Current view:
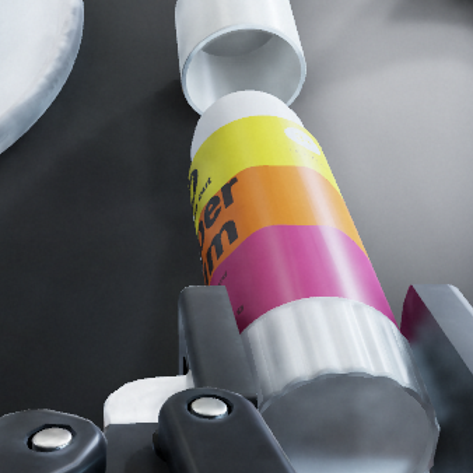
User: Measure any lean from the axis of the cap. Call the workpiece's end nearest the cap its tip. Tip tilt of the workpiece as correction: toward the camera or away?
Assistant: As correction, the tip should be tilted 14° toward the camera.

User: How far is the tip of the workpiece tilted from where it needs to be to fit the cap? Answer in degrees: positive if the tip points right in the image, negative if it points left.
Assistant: -3°

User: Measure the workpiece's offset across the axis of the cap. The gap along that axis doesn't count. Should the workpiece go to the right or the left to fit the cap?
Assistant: It should go to the right.
